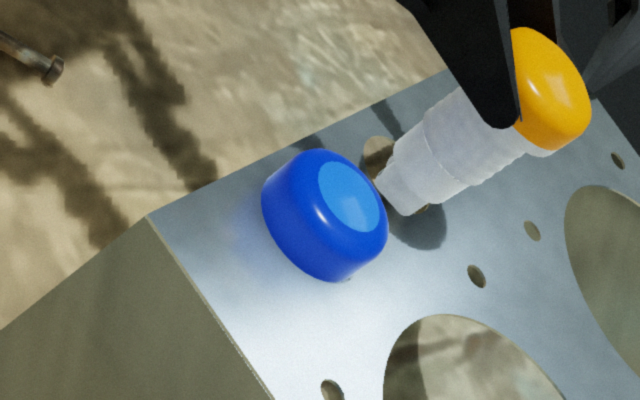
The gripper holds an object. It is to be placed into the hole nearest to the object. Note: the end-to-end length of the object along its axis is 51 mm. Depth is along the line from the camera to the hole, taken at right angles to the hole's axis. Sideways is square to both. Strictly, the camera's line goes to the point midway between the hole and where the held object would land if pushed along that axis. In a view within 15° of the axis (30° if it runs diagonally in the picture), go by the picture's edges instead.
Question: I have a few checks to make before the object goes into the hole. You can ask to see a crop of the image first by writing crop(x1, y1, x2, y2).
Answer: crop(240, 50, 560, 370)
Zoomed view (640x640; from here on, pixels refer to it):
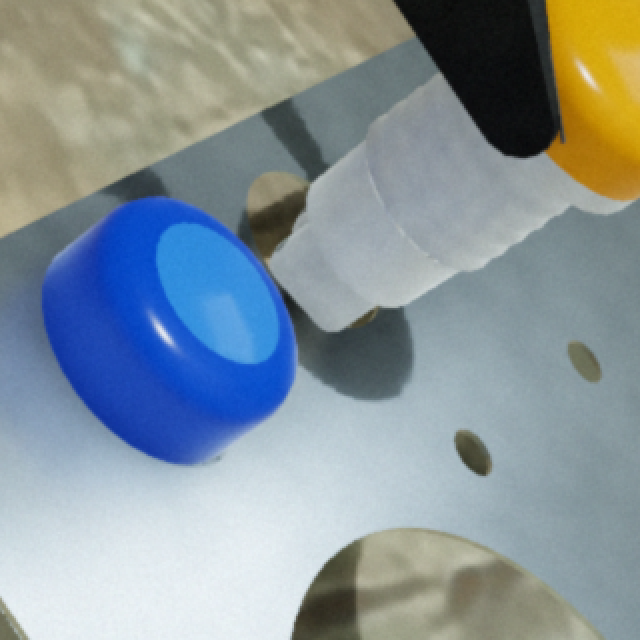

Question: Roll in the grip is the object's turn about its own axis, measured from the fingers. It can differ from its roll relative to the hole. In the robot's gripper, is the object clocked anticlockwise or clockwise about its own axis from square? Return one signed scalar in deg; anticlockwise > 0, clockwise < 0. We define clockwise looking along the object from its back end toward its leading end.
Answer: +10

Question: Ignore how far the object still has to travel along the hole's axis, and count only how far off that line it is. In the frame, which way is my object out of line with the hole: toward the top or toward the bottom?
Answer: bottom

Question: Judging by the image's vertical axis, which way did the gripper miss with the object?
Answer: Down

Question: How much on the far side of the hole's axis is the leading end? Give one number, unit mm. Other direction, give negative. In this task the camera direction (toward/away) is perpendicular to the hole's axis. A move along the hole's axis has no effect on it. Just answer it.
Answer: -5.6

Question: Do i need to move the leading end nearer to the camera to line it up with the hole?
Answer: No

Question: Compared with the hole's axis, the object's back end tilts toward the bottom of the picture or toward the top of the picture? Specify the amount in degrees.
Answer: 1° down

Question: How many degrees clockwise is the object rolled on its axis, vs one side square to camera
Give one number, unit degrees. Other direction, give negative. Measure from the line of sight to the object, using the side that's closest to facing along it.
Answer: -12

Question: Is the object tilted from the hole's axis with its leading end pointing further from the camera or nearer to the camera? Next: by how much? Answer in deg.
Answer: 1° further
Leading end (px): [309, 278]
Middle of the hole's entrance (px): [314, 248]
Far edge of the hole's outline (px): [351, 221]
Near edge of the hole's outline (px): [275, 277]
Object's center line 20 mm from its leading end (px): [432, 190]
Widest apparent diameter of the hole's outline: 182 px
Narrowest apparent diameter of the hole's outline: 94 px
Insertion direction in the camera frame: [-0.65, 0.51, 0.57]
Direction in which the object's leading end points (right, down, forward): [-0.66, 0.49, 0.57]

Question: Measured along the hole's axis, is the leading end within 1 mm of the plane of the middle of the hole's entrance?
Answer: Yes
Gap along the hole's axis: 0.4 mm
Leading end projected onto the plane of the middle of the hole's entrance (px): [307, 280]
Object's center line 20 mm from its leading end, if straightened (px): [431, 187]
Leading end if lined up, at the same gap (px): [317, 246]
